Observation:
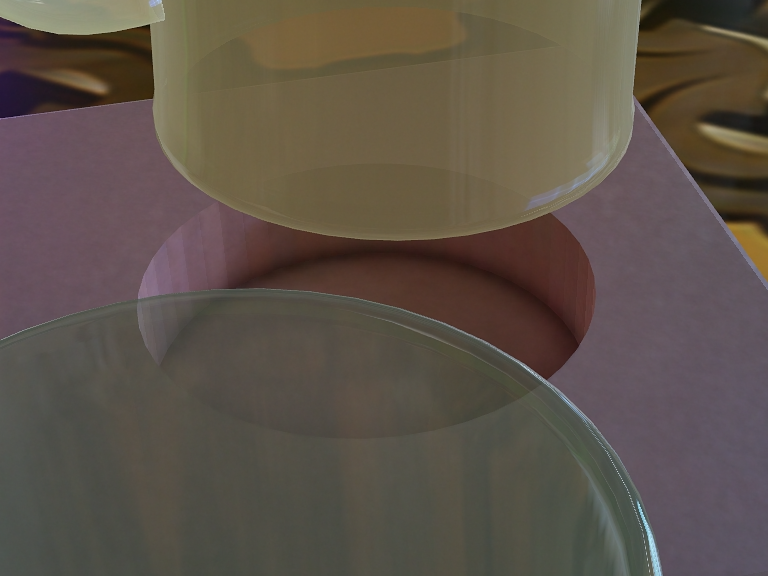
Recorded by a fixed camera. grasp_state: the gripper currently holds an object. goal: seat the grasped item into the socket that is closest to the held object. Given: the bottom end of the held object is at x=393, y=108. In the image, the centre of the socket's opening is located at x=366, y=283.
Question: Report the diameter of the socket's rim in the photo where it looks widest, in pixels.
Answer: 459
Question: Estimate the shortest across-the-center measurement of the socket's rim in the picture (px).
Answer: 274
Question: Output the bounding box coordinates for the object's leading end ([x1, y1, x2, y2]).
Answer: [155, 3, 631, 244]
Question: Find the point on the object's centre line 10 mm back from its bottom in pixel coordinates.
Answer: x=394, y=54
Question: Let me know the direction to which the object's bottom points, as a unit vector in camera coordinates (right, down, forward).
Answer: [-0.01, 0.80, 0.60]
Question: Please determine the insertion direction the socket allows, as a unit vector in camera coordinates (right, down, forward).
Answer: [0.03, 0.80, 0.60]
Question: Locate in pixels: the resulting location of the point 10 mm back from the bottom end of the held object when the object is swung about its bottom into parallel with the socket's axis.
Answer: x=391, y=54
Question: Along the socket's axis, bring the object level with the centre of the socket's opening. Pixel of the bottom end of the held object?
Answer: x=398, y=271
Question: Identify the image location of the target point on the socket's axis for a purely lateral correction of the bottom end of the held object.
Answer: x=357, y=119
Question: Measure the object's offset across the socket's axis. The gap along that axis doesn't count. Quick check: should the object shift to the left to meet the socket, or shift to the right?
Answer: It should shift to the left.
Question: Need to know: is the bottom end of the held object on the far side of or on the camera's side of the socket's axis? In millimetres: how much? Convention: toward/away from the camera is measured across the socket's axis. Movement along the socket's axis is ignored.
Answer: 3.3 mm to the far side
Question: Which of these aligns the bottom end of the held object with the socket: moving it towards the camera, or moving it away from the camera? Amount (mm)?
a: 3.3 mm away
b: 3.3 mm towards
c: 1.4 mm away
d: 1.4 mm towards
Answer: b
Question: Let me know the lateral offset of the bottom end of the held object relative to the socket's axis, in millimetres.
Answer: 6.8
